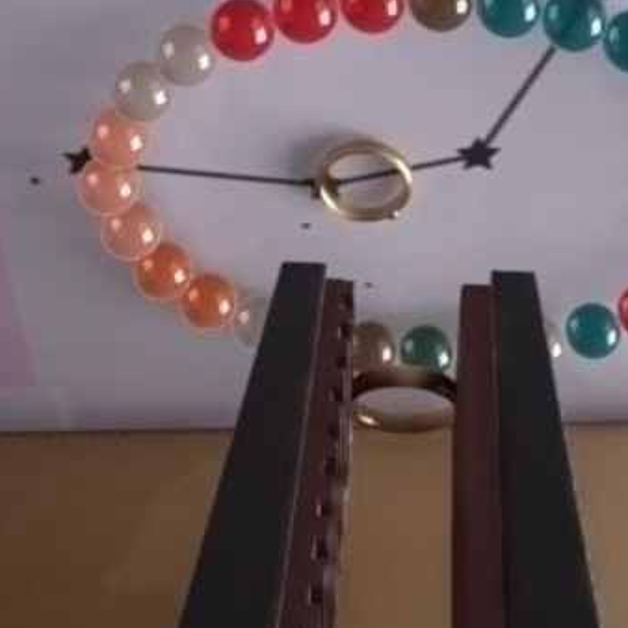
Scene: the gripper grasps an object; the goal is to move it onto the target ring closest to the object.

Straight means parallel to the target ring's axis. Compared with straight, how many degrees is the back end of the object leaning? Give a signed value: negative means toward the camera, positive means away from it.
+16°
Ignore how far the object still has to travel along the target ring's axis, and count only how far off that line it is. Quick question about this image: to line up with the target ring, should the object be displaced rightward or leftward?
It should be displaced leftward.
